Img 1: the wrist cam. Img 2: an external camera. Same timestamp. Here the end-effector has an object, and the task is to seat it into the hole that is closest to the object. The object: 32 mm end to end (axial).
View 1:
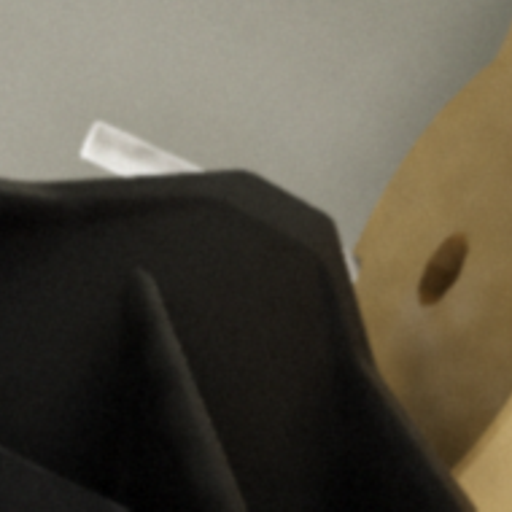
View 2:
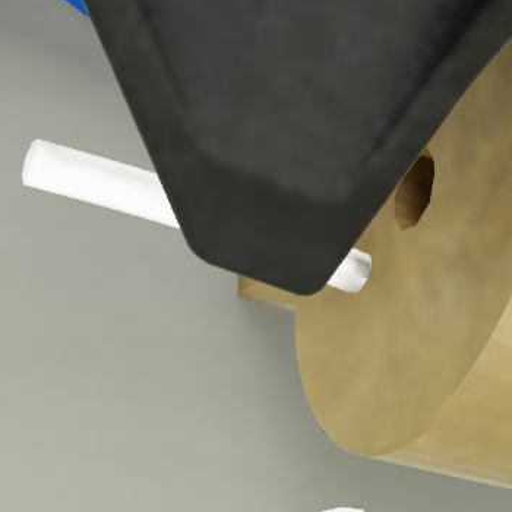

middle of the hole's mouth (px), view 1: [442, 269]
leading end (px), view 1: [351, 274]
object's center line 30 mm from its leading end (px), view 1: [103, 144]
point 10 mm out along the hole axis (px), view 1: [357, 225]
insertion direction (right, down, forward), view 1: [0.87, 0.46, 0.19]
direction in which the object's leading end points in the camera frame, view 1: [0.85, 0.47, 0.23]
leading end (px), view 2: [362, 274]
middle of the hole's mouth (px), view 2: [414, 188]
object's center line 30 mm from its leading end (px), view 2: [47, 167]
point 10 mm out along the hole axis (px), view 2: [321, 158]
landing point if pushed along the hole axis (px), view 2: [408, 287]
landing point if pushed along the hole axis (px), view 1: [390, 293]
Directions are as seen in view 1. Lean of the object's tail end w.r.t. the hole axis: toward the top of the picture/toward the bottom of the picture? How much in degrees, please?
up, 1°
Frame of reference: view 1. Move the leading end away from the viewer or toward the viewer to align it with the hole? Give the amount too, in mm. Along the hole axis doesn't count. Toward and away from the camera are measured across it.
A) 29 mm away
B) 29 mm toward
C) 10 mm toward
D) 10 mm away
C
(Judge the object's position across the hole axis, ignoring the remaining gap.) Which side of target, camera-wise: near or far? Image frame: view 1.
Far.
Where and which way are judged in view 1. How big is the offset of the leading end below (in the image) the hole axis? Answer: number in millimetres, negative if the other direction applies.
+5
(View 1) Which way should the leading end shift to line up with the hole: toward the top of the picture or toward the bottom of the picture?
up
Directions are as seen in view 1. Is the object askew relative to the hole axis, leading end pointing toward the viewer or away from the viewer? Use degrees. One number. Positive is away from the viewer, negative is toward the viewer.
+3
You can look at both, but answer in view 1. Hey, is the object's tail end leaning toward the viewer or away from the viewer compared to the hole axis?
toward
